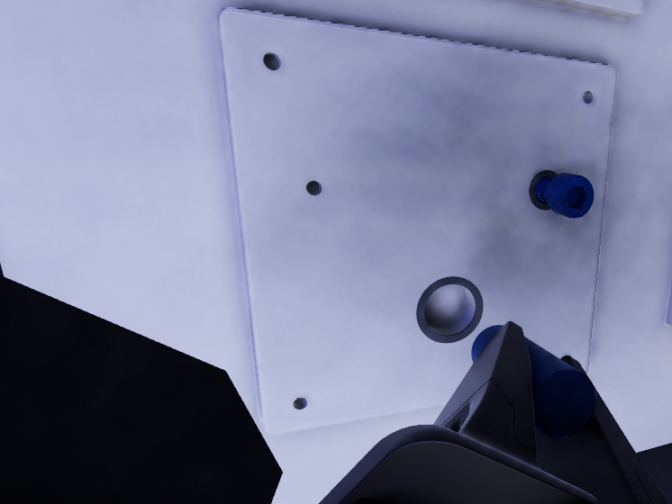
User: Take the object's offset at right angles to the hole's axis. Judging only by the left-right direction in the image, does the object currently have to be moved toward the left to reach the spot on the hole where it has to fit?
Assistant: Yes
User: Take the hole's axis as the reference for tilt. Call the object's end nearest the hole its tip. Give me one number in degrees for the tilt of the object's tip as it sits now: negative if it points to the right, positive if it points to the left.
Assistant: -6.1°
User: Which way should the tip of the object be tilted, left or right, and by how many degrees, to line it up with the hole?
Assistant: Left, 6.1 degrees
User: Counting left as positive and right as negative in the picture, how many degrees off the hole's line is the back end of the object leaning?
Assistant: 6.1°
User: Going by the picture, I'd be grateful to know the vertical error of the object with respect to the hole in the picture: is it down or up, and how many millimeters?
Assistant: Down, 8 mm
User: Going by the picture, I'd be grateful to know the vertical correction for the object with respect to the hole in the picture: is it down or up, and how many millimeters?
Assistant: Up, 8 mm
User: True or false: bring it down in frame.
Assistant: False
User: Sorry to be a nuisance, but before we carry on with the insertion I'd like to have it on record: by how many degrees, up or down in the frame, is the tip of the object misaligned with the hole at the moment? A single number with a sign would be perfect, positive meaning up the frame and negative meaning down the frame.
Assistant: -8.0°
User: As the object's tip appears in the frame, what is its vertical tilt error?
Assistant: Tip tilted down
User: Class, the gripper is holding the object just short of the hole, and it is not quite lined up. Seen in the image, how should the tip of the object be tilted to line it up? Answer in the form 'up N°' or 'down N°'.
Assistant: up 8.0°
